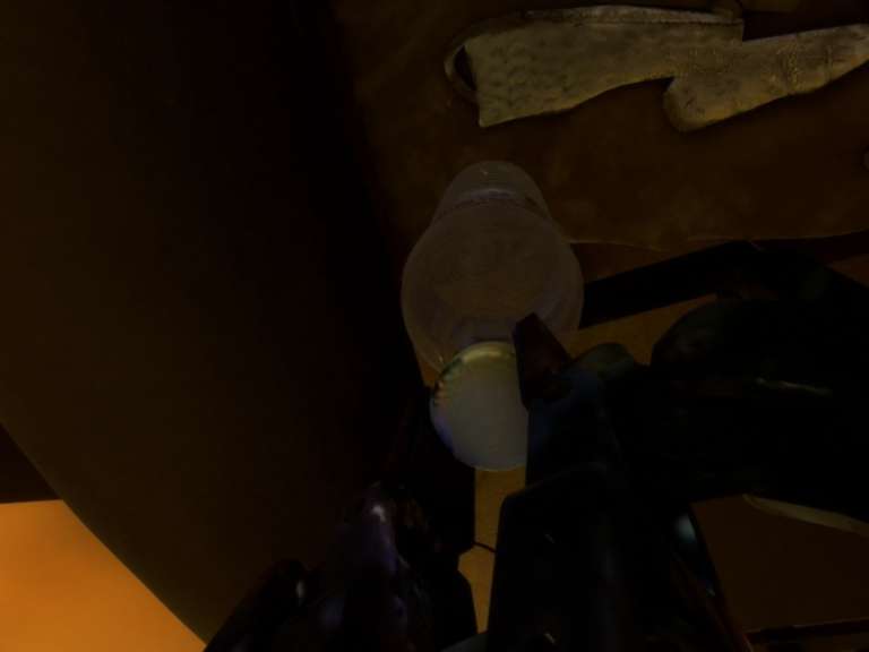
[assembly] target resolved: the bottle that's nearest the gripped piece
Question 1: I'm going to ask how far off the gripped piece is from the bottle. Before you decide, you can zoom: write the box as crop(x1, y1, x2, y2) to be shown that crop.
crop(390, 260, 600, 470)
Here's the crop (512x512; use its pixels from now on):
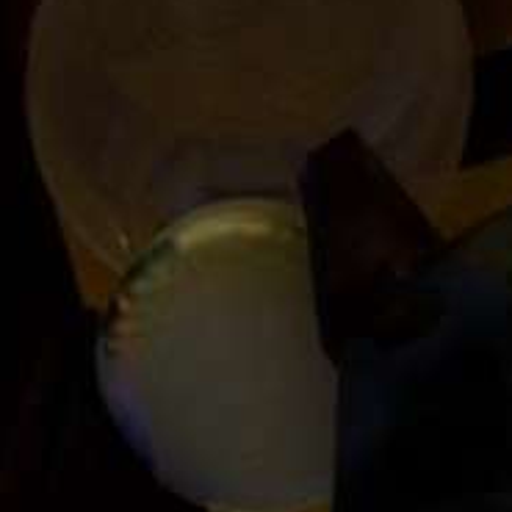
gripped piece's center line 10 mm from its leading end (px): (243, 372)
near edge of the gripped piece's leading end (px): (265, 197)
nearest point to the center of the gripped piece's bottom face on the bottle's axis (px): (241, 337)
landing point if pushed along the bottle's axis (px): (257, 260)
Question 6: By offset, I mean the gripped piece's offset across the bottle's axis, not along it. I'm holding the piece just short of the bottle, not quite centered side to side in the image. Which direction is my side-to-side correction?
Leftward.
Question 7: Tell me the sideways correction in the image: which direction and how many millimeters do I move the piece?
Left, 2 mm
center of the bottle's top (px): (242, 257)
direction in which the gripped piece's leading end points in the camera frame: [0.26, -0.15, 0.95]
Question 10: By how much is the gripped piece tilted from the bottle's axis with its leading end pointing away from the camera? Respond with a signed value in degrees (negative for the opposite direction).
+18
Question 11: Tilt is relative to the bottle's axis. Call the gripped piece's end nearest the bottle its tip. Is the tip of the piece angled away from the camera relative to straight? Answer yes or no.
yes
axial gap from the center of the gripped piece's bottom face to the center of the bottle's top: 15 mm
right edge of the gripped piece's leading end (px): (408, 349)
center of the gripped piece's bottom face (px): (258, 339)
